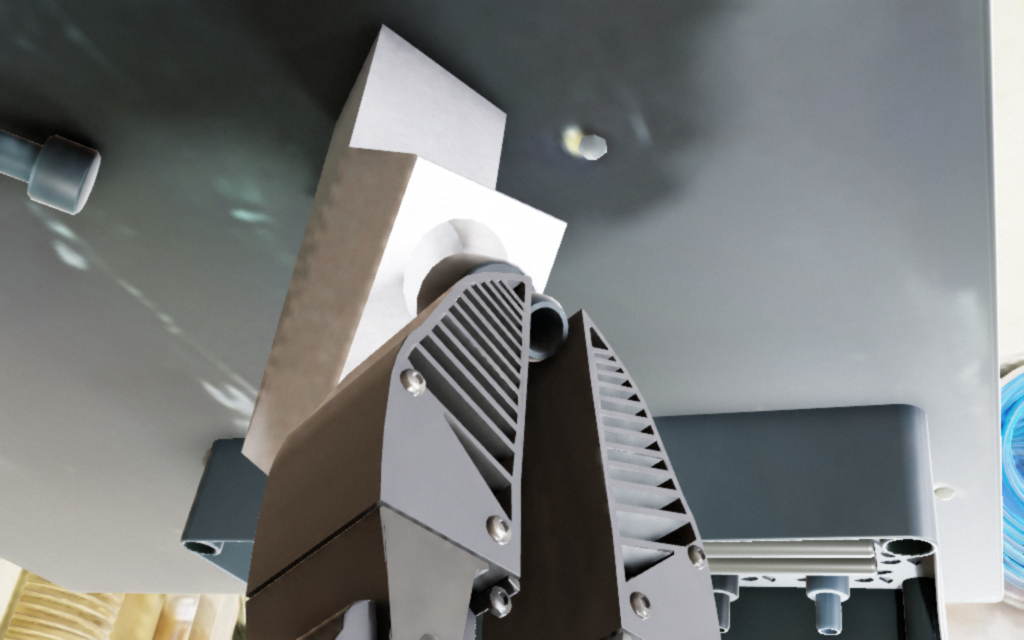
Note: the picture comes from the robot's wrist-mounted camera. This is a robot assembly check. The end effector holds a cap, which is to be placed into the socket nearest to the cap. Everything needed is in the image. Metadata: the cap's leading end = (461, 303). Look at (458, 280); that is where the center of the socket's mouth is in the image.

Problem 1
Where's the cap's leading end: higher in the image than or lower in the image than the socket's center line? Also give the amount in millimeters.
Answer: lower, 4 mm
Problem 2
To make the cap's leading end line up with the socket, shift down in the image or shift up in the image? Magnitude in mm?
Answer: up, 4 mm
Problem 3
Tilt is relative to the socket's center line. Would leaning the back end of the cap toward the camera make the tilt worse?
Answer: Yes
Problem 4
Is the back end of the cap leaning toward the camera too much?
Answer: Yes
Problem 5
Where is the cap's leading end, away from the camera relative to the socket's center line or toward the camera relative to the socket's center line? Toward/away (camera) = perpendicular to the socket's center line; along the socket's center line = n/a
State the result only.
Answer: toward
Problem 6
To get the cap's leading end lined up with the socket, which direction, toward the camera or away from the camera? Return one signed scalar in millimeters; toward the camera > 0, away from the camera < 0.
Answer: -3
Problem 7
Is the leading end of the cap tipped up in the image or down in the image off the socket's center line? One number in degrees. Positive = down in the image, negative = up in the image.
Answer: 0
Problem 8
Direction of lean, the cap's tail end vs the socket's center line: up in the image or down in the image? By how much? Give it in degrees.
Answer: 0°
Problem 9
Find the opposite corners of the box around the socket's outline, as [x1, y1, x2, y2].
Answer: [403, 218, 510, 341]
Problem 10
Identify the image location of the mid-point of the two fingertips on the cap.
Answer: (503, 339)
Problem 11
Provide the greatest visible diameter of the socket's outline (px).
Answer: 125 px
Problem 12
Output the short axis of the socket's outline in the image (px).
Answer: 105 px
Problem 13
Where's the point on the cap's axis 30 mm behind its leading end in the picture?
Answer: (540, 329)
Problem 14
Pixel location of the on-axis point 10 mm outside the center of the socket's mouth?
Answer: (484, 288)
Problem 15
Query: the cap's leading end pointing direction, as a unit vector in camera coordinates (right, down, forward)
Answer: [-0.49, -0.16, 0.85]
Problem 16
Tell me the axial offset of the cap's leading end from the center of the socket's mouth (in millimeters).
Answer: 9 mm
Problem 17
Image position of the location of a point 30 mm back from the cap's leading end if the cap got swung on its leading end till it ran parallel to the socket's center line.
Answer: (552, 333)
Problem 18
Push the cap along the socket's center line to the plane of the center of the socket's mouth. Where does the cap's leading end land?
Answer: (439, 295)
